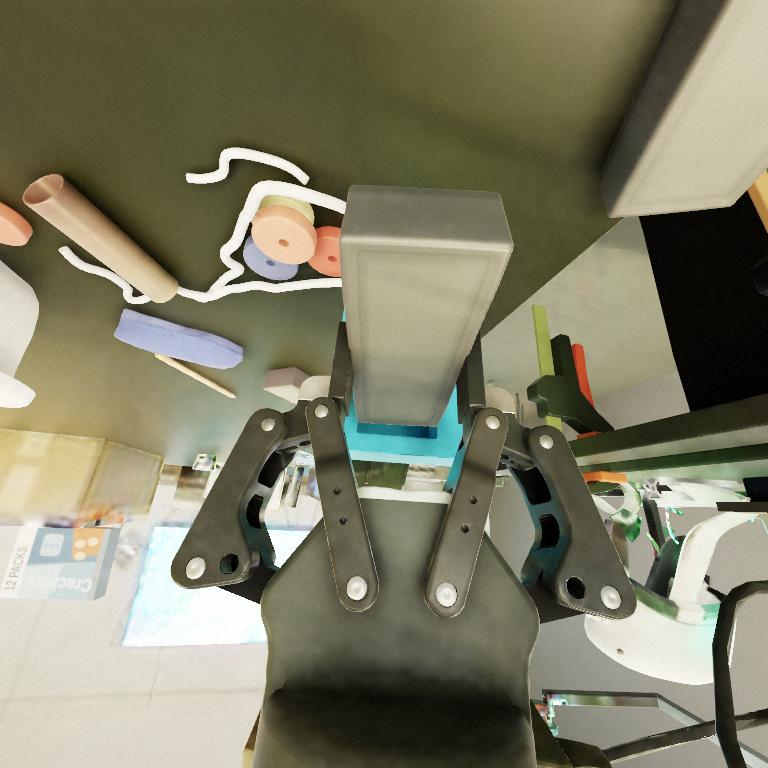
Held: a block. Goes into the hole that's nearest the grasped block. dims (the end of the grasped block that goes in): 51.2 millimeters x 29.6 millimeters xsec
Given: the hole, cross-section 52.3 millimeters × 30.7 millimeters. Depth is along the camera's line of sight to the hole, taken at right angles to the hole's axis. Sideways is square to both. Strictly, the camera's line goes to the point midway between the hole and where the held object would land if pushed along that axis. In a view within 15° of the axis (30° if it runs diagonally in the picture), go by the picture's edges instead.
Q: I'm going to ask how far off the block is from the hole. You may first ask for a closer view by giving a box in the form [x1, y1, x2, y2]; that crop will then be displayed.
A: [180, 150, 590, 560]
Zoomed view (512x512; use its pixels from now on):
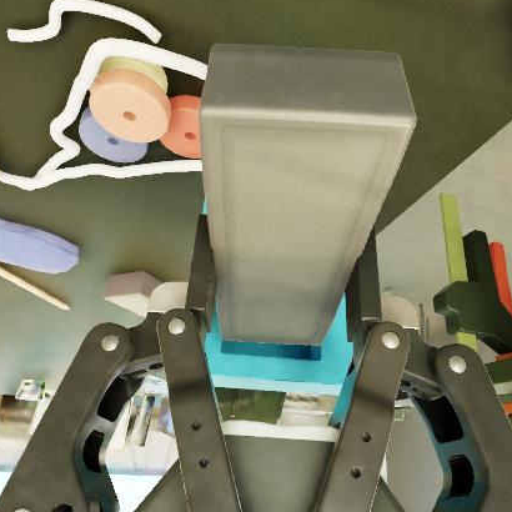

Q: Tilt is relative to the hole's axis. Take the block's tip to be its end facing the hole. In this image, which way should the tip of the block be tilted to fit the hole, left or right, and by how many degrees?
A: Left, 8 degrees

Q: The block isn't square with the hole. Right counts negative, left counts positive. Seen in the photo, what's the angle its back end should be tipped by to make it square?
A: -8°

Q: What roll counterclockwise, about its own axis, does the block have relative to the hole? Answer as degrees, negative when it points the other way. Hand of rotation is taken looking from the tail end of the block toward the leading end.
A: 0

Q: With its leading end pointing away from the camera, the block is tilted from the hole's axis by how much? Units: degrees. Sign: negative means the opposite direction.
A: -8

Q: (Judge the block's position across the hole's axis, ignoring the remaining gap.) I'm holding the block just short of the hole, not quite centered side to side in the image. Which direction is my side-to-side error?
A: Leftward.

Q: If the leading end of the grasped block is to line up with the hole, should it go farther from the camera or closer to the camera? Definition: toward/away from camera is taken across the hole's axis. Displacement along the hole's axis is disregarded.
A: Closer

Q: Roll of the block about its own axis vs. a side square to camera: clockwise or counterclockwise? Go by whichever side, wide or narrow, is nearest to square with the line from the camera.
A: Counterclockwise

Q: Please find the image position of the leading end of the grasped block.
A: (272, 318)

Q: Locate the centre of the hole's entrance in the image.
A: (272, 328)

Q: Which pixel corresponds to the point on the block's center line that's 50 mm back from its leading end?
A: (280, 260)

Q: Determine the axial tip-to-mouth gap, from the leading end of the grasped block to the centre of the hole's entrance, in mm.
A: 6.6 mm

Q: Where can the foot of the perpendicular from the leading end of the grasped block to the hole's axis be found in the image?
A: (274, 324)

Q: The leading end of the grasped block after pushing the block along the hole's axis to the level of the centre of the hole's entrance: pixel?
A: (270, 321)

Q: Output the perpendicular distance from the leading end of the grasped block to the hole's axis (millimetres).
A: 3.6 mm
